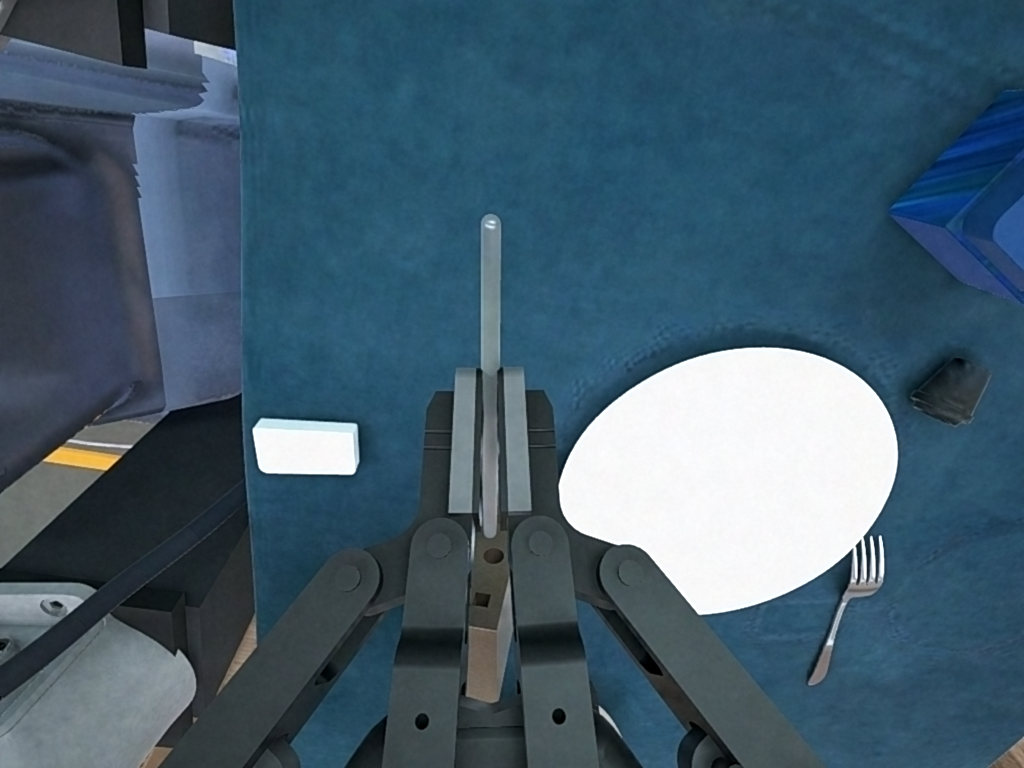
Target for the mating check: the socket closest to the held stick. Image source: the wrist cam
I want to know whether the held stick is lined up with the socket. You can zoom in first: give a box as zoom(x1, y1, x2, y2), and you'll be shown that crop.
zoom(420, 460, 550, 590)
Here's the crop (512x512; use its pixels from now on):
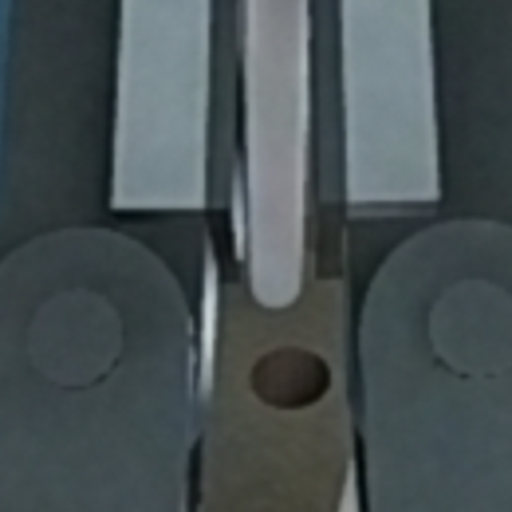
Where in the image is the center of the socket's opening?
(290, 378)
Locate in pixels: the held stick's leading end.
(275, 285)
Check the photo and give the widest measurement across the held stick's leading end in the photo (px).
50 px
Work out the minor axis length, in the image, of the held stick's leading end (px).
49 px
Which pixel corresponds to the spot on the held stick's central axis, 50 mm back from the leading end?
(276, 125)
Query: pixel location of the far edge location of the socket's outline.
(290, 347)
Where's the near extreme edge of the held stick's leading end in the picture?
(275, 310)
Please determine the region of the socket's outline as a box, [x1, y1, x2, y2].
[249, 347, 331, 409]
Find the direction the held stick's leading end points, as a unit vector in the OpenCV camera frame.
[-0.04, 0.55, 0.83]
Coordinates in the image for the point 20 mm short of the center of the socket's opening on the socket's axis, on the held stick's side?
(289, 251)
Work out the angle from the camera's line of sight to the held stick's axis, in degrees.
17°
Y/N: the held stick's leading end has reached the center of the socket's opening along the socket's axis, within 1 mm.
no
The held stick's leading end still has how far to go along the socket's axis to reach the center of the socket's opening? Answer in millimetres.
13.2 mm
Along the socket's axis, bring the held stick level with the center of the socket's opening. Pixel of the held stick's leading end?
(276, 367)
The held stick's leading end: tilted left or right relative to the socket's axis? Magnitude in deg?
0°
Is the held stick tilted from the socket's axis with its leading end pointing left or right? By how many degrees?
0°
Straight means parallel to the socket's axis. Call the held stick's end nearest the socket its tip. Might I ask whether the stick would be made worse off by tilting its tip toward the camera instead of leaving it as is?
No
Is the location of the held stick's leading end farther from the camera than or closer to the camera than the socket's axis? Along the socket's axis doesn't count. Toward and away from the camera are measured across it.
farther
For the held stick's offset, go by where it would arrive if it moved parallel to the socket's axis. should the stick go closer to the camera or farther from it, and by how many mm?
closer to the camera, 1.7 mm
